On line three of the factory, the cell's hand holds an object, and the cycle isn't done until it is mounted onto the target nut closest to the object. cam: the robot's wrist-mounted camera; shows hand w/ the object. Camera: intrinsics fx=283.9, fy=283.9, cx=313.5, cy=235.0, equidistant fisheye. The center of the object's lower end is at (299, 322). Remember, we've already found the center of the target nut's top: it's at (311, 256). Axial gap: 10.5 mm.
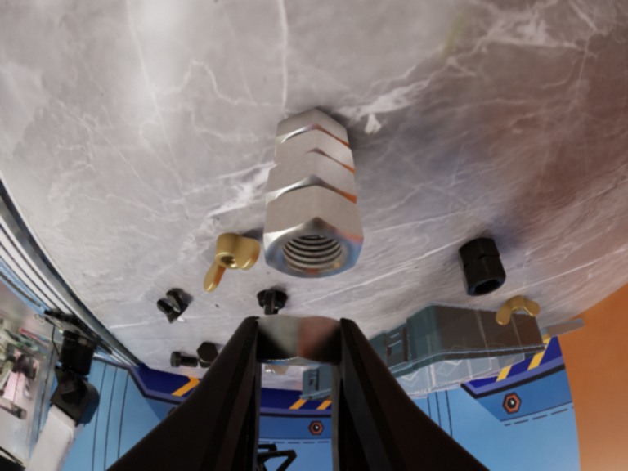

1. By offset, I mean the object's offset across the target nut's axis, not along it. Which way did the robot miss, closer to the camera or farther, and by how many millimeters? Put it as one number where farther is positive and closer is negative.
+17 mm
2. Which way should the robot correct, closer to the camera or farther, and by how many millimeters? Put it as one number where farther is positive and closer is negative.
-17 mm
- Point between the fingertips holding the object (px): (298, 334)
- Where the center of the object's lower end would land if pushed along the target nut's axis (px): (300, 288)
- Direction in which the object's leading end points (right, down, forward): [0.02, -0.88, 0.47]
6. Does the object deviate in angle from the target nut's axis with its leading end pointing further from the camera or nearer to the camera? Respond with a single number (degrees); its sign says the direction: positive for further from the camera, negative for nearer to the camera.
-10
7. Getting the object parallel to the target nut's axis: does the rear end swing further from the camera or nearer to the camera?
Nearer
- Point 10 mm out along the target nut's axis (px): (311, 294)
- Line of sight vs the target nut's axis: 57°
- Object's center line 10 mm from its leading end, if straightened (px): (298, 357)
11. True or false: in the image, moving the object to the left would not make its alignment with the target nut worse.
False
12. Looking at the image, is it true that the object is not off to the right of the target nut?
Yes
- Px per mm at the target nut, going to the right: 4.2
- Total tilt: 10°
